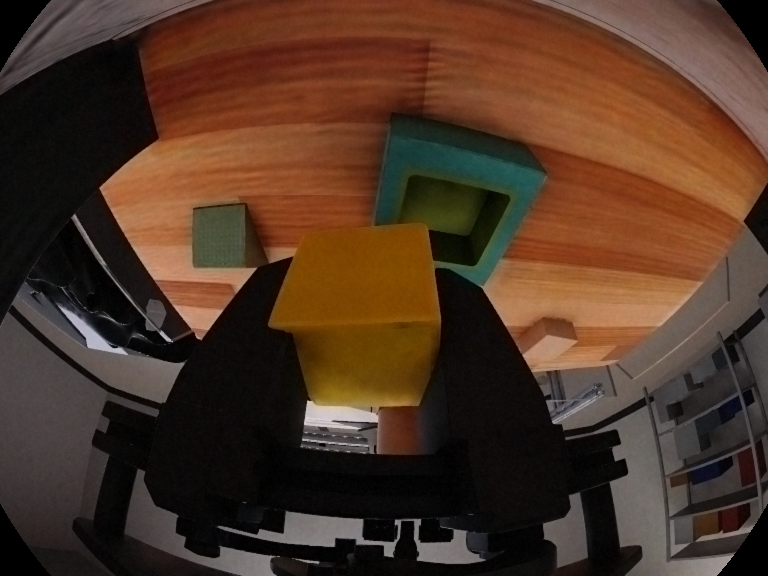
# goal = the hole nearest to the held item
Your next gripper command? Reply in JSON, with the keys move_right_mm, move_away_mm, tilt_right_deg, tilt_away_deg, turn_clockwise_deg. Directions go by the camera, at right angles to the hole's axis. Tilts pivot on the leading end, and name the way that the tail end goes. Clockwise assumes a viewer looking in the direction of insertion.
{"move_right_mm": 22.7, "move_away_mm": 8.2, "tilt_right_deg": -1, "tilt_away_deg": 8, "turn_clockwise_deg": 16}
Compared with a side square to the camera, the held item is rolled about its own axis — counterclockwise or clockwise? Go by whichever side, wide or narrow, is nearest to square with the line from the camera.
Counterclockwise
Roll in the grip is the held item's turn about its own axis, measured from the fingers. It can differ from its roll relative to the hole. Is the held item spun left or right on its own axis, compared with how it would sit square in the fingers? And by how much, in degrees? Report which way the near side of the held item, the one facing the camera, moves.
11° left
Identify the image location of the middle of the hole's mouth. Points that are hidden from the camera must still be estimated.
[447, 226]
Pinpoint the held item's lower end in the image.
[371, 275]
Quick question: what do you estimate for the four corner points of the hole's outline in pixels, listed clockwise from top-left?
[409, 173], [512, 196], [475, 266], [390, 254]
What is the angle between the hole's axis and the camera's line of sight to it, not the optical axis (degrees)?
40
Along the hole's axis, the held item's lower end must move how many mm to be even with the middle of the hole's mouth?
27.7 mm
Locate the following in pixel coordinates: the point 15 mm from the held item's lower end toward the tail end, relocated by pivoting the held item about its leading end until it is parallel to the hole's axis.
[367, 325]
